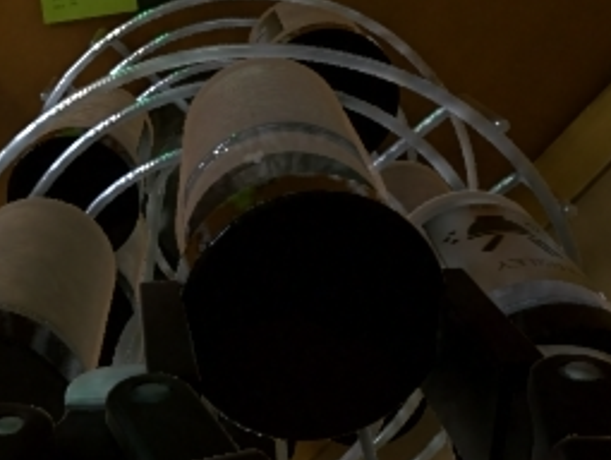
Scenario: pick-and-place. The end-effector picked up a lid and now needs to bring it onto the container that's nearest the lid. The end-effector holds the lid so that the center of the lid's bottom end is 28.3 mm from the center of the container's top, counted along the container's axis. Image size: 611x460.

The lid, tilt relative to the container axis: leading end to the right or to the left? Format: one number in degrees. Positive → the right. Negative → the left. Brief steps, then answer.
Leading end at (299, 297)
10 mm back along its center line: (310, 318)
If it were straight, that would be at (304, 321)
The difference has a component of 6.7 px to the right
At about 6.12 px/mm, that's 6.7 / 6.12 = 1.1 mm
Its back end leans asin(1.1 / 10) = 6° that way, so its leading end points to the left
=> -6
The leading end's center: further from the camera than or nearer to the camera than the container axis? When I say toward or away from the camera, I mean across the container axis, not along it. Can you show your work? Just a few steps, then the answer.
Leading end at (299, 297), container at (282, 228)
Gap along the axis ≈ 28.3 mm
Pushed straight on, it lands at (287, 239)
Its miss has a component of 12.2 px further from the camera
Scale that way ≈ 4.63 px/mm
Offset = 12.2 / 4.63 = 2.6 mm
=> further
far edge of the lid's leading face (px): (322, 406)
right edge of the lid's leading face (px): (425, 266)
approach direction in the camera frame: [0.08, -0.41, 0.91]
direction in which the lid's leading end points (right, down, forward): [-0.02, -0.36, 0.93]
